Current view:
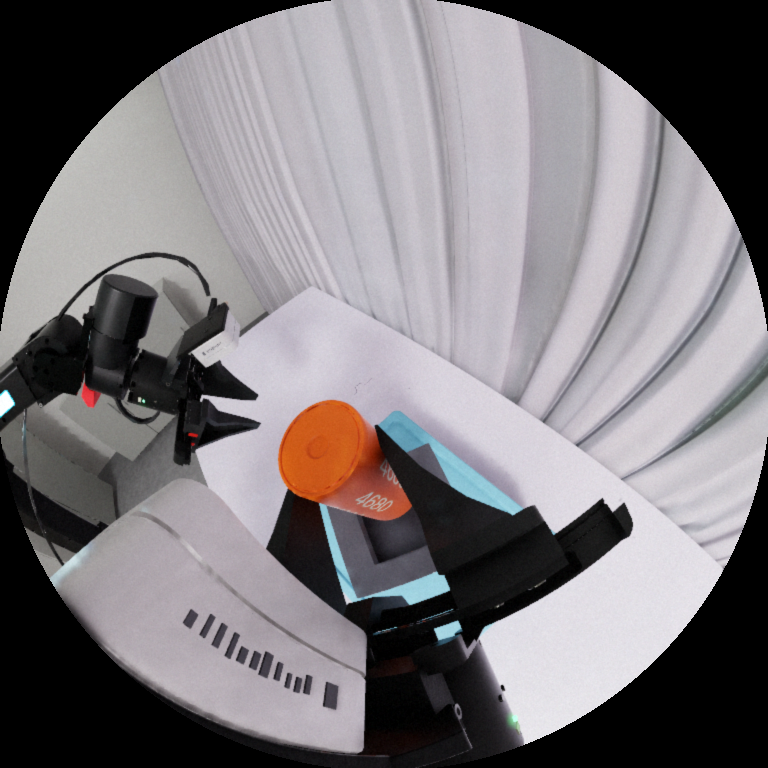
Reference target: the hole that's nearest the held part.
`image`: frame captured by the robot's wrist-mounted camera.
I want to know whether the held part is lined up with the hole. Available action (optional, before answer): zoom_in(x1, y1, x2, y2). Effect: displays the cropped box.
zoom_in(280, 410, 520, 650)
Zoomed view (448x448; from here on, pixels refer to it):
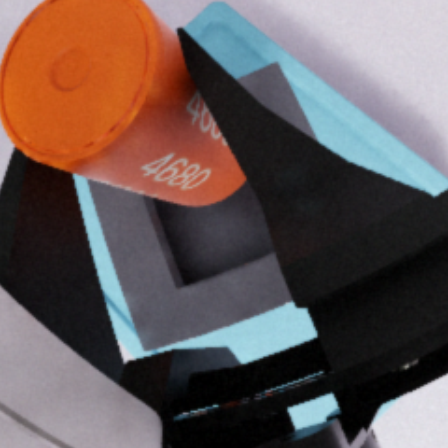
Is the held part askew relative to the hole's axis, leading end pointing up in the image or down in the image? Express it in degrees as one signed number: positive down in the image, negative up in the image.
-1
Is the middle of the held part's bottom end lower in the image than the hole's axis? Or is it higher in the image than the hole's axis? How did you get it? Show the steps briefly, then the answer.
Leading end at (198, 144), hole at (215, 205)
Gap along the axis ≈ 12.2 mm
Pushed straight in, it lands at (203, 151)
Its miss has a component of 54.4 px up in the image
Scale that way ≈ 2.53 px/mm
Offset = 54.4 / 2.53 = 21.5 mm
Final answer: higher
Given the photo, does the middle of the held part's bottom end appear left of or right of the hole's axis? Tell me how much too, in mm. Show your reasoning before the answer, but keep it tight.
Leading end at (198, 144), hole at (215, 205)
Gap along the axis ≈ 12.2 mm
Pushed straight in, it lands at (203, 151)
Its miss has a component of 11.5 px left
Scale that way ≈ 2.63 px/mm
Offset = 11.5 / 2.63 = 4.4 mm
Final answer: left, 4.4 mm
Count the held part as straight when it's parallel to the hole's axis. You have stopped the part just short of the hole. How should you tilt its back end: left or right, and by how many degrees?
Right, 12°
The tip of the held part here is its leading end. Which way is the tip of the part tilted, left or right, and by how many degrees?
Right, 12 degrees
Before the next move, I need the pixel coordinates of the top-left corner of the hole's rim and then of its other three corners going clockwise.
(133, 169), (251, 122), (305, 238), (176, 289)
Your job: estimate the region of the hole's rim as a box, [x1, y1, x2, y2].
[133, 122, 305, 289]
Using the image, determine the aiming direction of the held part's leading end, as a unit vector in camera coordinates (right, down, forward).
[0.38, 0.54, 0.76]
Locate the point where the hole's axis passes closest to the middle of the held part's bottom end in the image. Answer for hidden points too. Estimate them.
(211, 201)
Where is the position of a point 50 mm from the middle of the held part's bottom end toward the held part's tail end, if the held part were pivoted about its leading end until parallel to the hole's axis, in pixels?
(167, 99)
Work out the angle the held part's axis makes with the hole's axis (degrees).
12°
